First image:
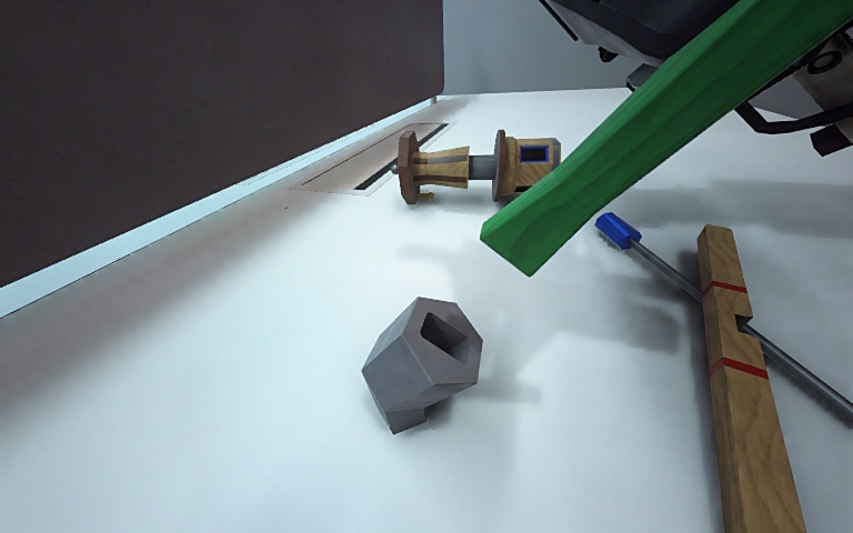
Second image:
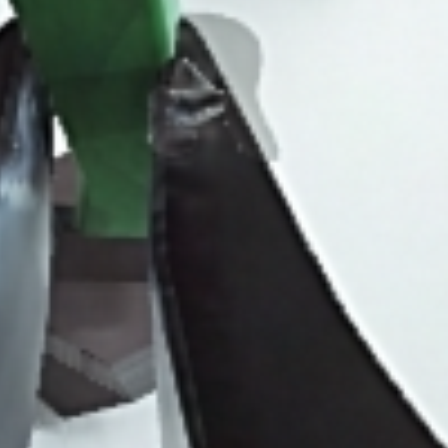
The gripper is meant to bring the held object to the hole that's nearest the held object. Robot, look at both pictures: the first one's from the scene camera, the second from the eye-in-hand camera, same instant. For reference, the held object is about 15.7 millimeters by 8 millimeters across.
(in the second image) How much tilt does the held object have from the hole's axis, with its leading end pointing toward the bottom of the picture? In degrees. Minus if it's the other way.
-1

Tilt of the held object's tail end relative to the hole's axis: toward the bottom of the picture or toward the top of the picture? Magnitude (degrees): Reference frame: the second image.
1 degree down

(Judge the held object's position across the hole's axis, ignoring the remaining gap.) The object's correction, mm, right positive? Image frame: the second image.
-7.6 mm

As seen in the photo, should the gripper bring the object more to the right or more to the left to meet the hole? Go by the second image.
It should bring it more to the left.

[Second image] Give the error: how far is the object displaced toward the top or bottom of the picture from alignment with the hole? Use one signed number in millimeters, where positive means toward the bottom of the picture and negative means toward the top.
+3.5 mm

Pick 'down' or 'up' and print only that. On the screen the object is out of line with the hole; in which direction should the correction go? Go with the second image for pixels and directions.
up
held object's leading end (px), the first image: (504, 251)
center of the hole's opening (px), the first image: (446, 337)
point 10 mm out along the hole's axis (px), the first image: (466, 323)
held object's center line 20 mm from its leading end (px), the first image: (579, 186)
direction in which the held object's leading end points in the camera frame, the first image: [-0.53, 0.58, 0.62]
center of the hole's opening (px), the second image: (112, 243)
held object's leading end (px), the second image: (155, 202)
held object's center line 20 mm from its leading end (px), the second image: (138, 144)
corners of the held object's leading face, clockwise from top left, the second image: (79, 162), (234, 166), (233, 241), (75, 237)
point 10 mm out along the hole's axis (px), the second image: (104, 222)
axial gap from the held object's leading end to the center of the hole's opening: 33.0 mm
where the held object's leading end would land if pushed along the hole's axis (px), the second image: (174, 274)
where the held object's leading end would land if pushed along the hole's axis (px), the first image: (430, 315)

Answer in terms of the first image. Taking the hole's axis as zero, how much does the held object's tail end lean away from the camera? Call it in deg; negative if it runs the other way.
1
